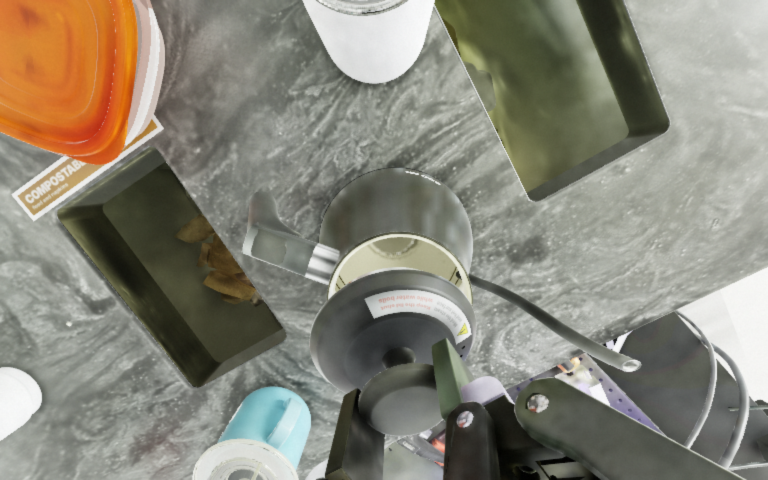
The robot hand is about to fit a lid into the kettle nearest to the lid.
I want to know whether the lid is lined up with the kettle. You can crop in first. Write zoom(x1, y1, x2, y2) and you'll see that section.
zoom(280, 140, 540, 400)
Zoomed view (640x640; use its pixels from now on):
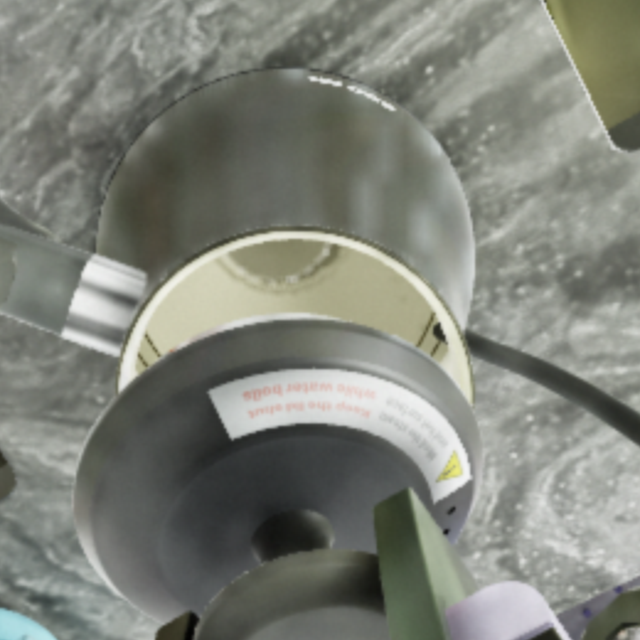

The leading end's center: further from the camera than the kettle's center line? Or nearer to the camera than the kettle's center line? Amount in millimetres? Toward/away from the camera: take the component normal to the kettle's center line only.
4.2 mm further

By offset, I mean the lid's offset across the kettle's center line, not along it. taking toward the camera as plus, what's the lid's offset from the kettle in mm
-4.2 mm

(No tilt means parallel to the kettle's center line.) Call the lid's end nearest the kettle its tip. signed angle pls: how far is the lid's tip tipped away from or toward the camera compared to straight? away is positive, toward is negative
-16°

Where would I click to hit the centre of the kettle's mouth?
x=294, y=403

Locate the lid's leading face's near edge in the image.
x=274, y=311

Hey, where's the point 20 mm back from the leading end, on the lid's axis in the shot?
x=290, y=527

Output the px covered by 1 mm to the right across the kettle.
4.5

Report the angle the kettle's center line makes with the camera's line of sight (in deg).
24

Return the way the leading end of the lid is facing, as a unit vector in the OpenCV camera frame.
[-0.13, -0.46, 0.88]

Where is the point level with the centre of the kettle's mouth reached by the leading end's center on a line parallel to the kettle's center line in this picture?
x=273, y=421
